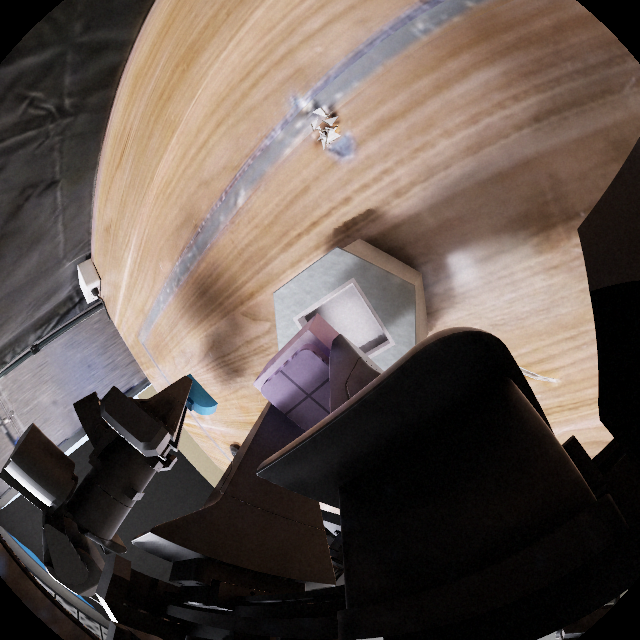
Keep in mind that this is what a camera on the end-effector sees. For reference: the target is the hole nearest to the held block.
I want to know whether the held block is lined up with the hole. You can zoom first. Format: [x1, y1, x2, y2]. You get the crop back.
[240, 220, 460, 440]
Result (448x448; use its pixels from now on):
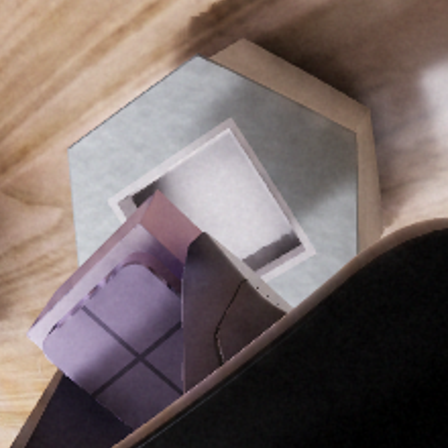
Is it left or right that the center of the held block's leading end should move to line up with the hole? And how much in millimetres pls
right, 4 mm
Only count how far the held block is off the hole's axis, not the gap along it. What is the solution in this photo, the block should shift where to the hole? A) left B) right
B
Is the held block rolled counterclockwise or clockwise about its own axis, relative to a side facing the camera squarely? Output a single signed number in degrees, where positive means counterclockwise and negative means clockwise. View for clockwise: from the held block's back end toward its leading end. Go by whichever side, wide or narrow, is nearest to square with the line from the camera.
-27
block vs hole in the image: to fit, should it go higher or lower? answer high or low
high
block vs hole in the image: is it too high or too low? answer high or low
low
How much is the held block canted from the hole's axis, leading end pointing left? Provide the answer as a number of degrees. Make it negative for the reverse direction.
8
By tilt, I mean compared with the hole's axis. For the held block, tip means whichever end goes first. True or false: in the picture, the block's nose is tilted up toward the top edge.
True
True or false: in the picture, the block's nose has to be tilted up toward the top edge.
False
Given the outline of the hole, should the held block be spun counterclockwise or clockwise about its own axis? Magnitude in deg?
clockwise, 11°
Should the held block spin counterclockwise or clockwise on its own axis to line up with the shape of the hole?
clockwise
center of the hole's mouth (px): [208, 226]
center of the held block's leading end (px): [161, 294]
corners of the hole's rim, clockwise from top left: [116, 202], [228, 127], [306, 250], [189, 316]
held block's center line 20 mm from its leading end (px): [144, 346]
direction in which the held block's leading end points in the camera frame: [0.14, -0.30, 0.94]
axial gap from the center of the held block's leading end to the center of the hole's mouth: 27 mm
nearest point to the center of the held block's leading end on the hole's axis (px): [180, 253]
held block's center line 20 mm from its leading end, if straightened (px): [127, 330]
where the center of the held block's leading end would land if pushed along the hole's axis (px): [192, 260]
